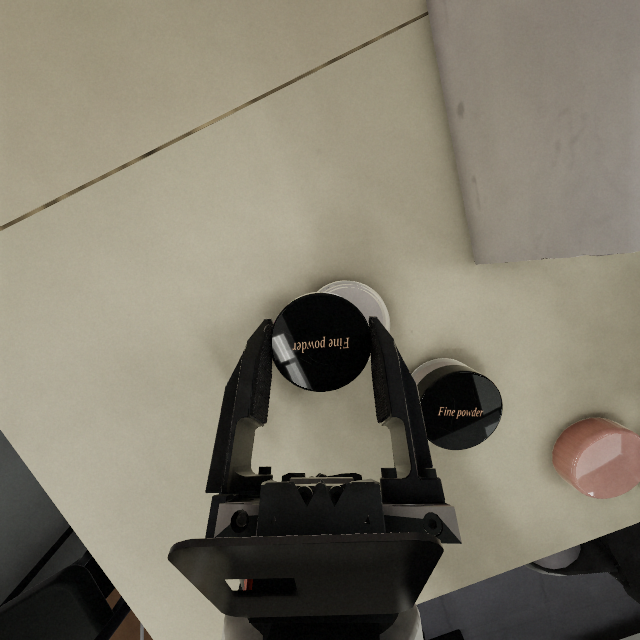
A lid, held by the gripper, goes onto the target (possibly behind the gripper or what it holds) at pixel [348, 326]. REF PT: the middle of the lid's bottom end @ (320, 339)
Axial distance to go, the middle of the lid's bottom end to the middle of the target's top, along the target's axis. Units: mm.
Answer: Can't tell exactly when looking along the axis: probably 0 to 13 mm. A side view would settle it.
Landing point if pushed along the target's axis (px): (320, 336)
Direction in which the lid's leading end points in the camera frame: [-0.01, -0.16, 0.99]

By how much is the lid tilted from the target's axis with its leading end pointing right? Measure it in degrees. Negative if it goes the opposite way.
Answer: 0
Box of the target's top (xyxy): [306, 284, 390, 366]

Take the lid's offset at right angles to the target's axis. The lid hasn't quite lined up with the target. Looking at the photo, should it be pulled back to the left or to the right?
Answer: It should be pulled back to the right.
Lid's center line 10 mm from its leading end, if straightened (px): (320, 343)

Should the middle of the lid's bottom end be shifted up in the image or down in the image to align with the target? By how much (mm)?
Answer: Up, 5.6 mm

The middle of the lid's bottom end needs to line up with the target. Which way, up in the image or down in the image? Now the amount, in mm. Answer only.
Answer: Up, 5.6 mm
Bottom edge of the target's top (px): (347, 367)
